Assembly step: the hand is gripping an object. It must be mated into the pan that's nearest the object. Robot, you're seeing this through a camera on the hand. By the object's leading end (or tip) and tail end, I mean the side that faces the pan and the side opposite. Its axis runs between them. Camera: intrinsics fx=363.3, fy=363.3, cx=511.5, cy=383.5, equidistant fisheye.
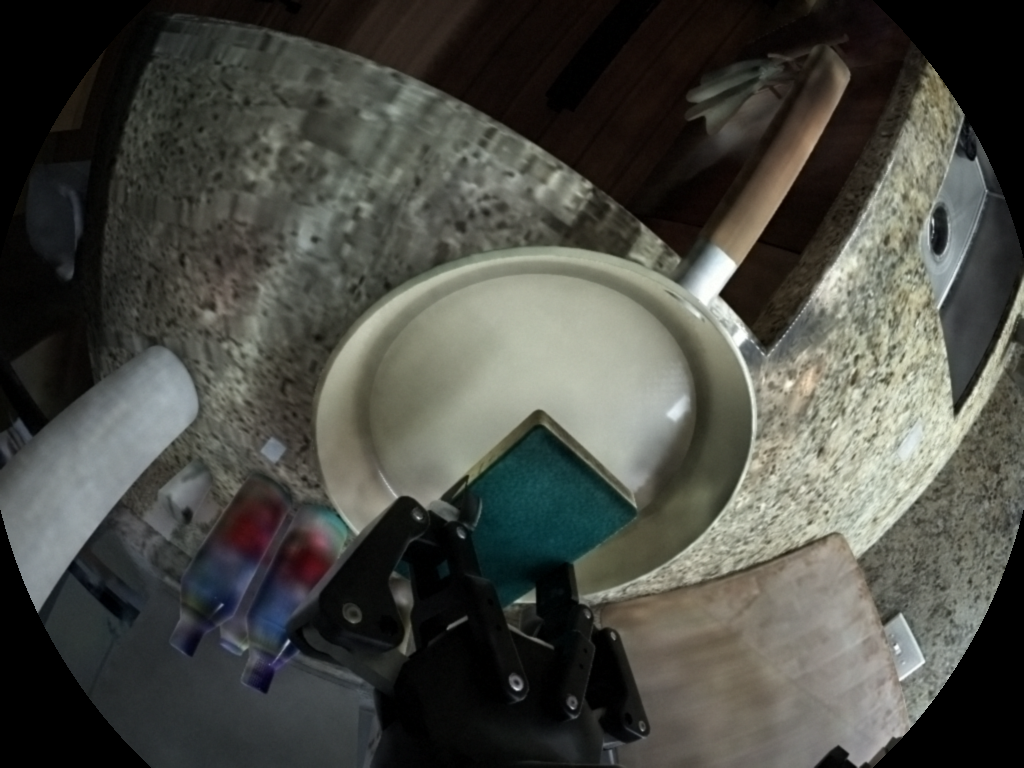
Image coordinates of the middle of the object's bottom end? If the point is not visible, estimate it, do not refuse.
(510, 521)
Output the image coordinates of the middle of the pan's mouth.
(537, 497)
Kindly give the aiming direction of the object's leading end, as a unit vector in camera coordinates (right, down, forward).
[0.01, -0.33, 0.95]
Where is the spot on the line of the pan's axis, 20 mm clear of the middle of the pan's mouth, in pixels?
(538, 522)
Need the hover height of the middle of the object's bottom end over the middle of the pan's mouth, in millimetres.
31 mm
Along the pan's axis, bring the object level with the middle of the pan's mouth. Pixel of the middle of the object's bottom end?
(511, 480)
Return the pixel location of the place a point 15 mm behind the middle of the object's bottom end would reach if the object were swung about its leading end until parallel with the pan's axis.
(509, 544)
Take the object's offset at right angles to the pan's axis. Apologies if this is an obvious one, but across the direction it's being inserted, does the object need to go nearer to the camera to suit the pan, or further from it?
further
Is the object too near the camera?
Yes
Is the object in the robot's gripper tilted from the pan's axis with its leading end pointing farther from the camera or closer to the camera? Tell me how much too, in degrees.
Farther, 10 degrees
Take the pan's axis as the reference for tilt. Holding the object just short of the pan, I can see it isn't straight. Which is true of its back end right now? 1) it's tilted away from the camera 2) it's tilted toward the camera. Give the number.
2
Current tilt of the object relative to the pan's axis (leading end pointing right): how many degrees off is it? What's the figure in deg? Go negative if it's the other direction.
-1
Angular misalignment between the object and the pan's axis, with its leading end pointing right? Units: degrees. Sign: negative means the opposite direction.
-1
